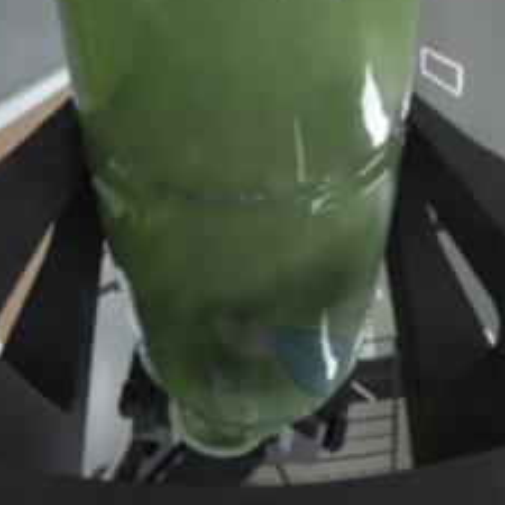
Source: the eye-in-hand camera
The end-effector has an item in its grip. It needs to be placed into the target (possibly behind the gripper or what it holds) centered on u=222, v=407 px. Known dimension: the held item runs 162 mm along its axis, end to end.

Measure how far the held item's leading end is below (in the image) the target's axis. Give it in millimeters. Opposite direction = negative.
0.1

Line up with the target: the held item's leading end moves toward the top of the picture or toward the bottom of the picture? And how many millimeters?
up, 0.1 mm

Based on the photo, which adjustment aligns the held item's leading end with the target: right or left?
left

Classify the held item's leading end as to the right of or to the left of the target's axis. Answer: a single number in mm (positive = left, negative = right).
-9.1

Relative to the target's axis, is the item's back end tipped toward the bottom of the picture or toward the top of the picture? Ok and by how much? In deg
up, 14.2°

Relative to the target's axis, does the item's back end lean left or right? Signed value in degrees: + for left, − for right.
-0.4

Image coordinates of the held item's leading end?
(252, 403)

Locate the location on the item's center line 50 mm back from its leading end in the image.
(250, 318)

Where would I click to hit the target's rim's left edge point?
(174, 406)

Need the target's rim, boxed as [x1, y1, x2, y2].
[175, 366, 269, 448]

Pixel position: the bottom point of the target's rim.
(222, 449)

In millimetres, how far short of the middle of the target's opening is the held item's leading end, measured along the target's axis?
Hard to tell from nearly end-on: about 0 to 16 mm. A side view would settle it.

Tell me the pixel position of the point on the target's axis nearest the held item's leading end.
(220, 403)

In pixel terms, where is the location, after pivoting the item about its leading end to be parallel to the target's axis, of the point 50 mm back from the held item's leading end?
(249, 364)

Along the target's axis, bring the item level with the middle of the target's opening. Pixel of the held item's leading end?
(252, 406)

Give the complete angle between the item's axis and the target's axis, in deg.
14.2°
